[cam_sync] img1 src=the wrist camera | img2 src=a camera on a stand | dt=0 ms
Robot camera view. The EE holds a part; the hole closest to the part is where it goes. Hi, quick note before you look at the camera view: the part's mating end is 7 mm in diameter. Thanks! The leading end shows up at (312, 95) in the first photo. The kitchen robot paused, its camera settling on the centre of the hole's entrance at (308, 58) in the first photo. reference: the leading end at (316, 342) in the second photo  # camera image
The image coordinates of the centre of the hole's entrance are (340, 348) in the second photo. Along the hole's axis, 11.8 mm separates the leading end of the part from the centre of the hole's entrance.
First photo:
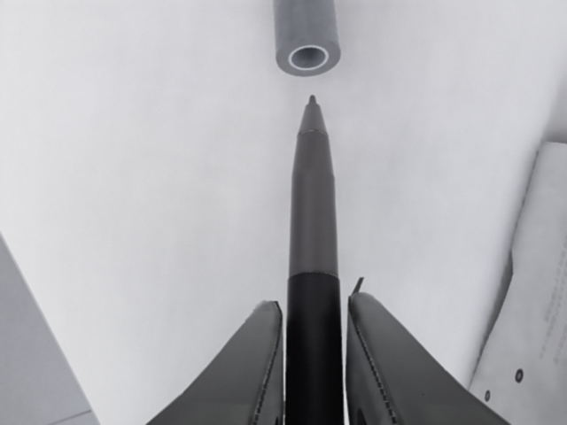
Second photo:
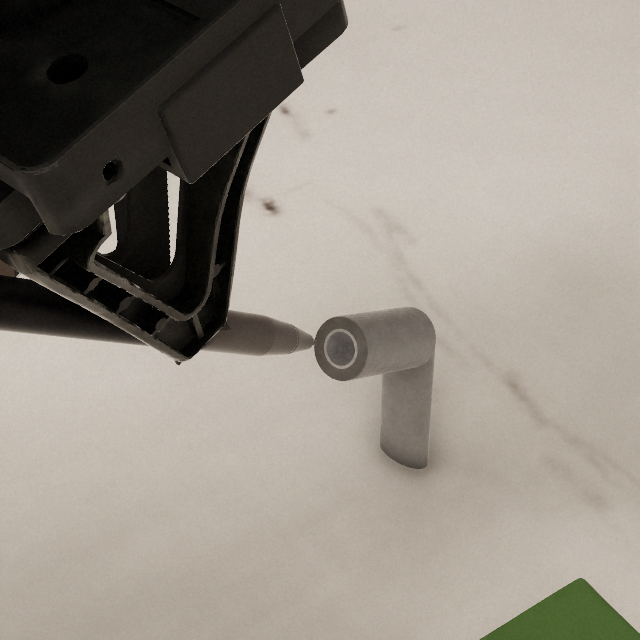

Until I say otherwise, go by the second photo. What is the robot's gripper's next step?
Swing the part's rear end 9° toward the bottom of the picture, pivoting on its leading end. Shift the part 2 mm toward the bottom of the picture and 2 mm away from the viewer. Then push it straight in.
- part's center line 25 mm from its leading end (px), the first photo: (313, 193)
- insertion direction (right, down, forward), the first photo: [-0.06, -0.95, 0.30]
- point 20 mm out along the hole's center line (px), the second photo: (291, 357)
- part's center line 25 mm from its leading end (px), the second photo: (249, 334)
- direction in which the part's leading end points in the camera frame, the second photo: [0.57, 0.09, 0.82]
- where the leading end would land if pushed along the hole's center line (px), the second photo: (344, 338)
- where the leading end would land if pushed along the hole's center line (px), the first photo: (308, 50)
